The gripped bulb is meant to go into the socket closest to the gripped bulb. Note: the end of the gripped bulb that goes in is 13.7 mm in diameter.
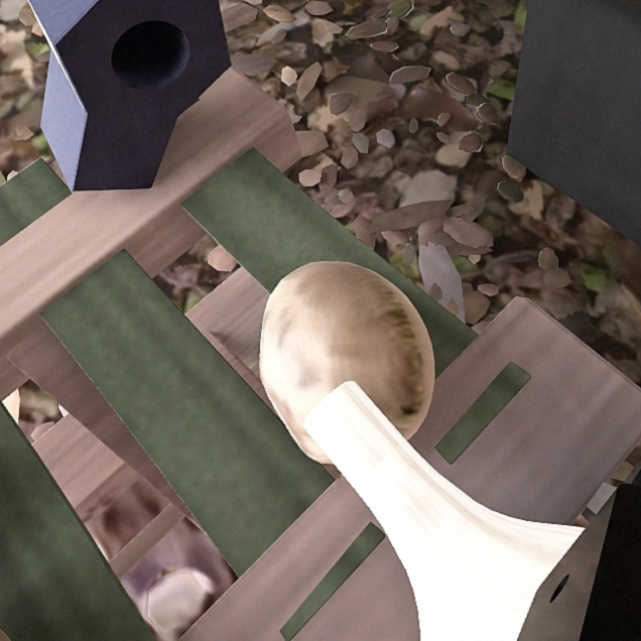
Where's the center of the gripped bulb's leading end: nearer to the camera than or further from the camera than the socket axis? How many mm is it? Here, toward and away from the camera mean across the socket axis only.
2.6 mm nearer
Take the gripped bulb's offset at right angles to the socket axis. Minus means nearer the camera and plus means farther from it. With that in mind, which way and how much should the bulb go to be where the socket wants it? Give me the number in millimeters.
+2.6 mm
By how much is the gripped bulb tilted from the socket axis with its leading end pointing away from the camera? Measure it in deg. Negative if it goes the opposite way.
-11
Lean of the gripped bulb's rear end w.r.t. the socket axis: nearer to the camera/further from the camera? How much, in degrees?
11° further
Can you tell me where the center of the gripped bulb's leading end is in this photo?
[326, 400]
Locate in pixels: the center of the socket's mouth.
[151, 56]
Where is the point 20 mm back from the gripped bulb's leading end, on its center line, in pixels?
[407, 494]
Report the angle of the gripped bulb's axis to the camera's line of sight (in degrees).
83
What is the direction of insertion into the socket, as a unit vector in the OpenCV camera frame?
[-0.53, -0.72, 0.45]
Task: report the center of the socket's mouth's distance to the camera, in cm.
16.9 cm
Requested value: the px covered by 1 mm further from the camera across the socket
3.5
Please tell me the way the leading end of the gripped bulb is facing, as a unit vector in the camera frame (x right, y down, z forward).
[-0.67, -0.70, 0.24]
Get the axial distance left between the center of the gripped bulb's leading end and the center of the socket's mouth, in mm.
97.5
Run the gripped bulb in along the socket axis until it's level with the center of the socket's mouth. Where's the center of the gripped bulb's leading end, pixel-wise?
[120, 62]
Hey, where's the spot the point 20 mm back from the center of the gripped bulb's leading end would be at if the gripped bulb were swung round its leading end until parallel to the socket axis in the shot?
[391, 507]
